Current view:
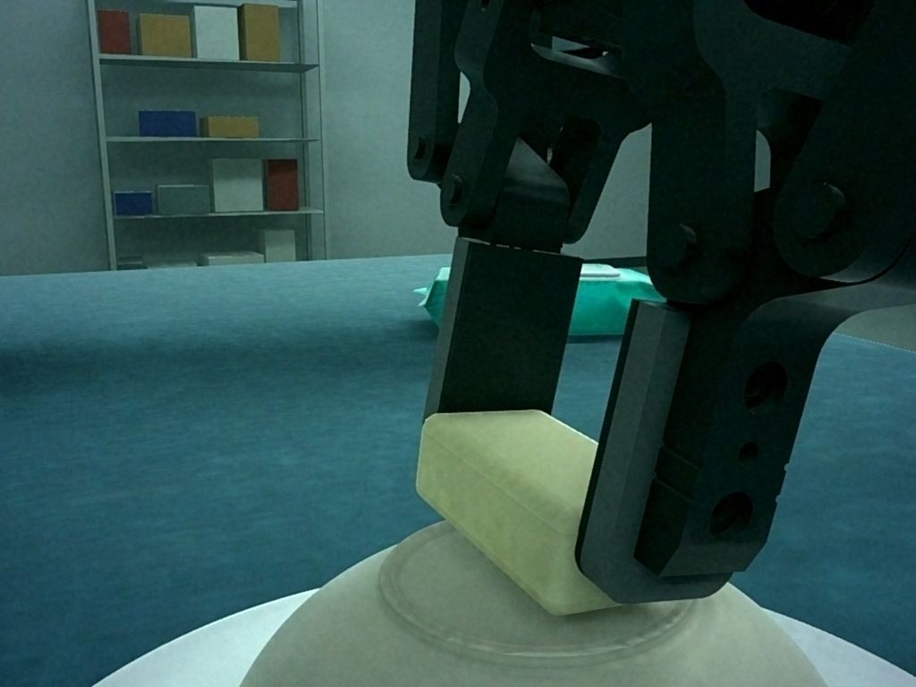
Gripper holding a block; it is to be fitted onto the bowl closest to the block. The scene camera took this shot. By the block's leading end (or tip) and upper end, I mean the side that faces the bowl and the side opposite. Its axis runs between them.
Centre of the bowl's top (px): (536, 574)
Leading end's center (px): (538, 543)
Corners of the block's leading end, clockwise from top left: (411, 496), (528, 484), (691, 599), (554, 627)
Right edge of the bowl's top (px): (698, 581)
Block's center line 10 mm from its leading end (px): (547, 483)
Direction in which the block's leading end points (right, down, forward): [-0.12, 0.97, 0.22]
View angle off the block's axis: 65°
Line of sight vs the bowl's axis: 63°
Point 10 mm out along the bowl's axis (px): (537, 514)
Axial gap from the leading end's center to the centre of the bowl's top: 5.3 mm
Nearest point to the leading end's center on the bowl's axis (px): (536, 543)
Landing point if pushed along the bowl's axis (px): (538, 574)

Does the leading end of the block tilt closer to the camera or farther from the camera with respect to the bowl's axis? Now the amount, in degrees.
0°

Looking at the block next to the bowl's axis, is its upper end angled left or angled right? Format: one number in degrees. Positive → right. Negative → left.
7

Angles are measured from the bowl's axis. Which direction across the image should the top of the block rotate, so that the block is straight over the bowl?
Left

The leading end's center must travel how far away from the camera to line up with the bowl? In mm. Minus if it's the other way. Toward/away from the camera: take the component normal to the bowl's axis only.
0.1

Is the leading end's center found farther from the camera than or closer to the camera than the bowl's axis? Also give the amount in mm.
0.1 mm closer

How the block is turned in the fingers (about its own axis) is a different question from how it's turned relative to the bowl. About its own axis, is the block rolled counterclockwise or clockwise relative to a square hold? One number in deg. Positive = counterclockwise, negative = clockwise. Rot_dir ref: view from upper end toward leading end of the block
3
